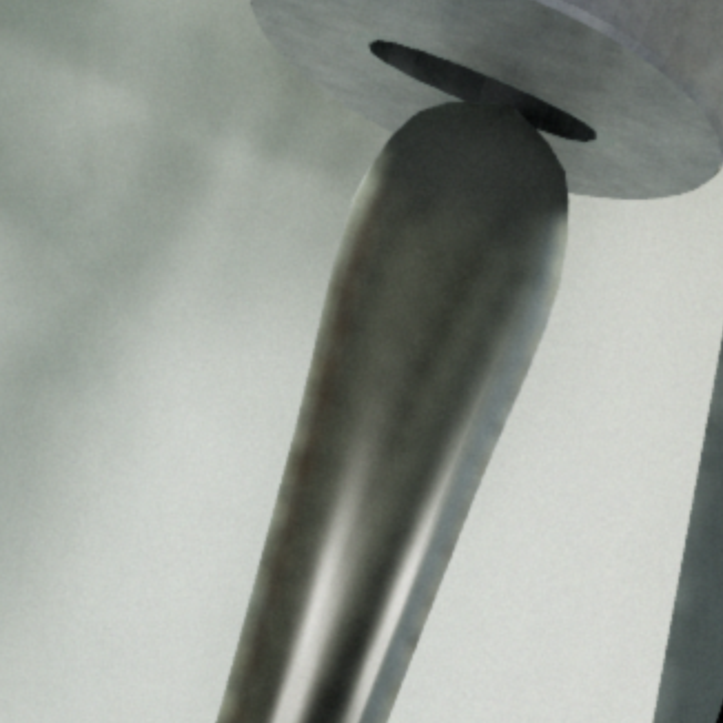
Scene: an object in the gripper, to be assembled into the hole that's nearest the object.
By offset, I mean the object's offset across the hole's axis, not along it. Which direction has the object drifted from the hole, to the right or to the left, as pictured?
It has drifted to the right.
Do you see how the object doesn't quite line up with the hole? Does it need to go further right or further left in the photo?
It needs to go further left.
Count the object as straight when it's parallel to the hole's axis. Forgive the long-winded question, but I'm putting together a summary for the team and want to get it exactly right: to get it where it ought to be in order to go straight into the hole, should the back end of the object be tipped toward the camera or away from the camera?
Away
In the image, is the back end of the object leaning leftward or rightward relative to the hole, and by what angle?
Rightward, 2°
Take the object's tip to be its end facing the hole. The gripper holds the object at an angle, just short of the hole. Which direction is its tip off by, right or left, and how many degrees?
Left, 2 degrees
